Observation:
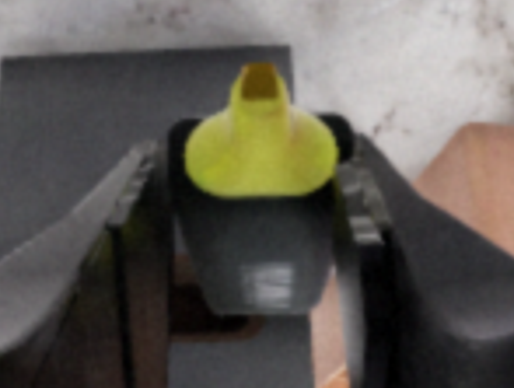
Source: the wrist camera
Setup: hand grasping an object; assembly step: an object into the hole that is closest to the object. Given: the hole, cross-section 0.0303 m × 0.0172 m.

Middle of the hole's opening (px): (180, 297)
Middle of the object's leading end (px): (263, 289)
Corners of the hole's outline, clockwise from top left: (113, 263), (246, 259), (249, 332), (112, 336)
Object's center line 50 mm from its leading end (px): (262, 211)
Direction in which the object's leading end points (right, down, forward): [-0.01, 0.46, 0.89]
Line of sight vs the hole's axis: 19 degrees
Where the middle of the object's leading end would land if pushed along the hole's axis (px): (263, 289)
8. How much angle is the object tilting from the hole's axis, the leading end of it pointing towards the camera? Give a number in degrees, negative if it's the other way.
-3
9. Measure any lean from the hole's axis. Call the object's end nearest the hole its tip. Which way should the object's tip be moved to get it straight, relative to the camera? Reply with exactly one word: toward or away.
toward
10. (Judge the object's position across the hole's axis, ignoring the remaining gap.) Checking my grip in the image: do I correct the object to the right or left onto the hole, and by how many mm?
Left, 19 mm
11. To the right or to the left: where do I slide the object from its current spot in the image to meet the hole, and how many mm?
To the left, 19 mm
